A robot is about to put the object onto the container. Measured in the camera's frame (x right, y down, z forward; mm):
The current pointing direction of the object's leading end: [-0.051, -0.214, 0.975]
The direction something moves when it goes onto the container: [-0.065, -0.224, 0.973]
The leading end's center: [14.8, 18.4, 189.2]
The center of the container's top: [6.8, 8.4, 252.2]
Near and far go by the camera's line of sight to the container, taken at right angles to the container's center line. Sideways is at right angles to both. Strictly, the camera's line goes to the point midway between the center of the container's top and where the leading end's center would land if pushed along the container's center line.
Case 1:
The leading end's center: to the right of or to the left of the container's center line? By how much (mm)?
5.2 mm right
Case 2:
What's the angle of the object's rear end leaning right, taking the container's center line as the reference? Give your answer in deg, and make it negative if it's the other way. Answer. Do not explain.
-1
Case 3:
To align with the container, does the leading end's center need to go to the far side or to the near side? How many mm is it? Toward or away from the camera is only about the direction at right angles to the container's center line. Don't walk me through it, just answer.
2.6 mm to the far side
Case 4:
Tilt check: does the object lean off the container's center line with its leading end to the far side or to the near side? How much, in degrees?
1 degree to the far side
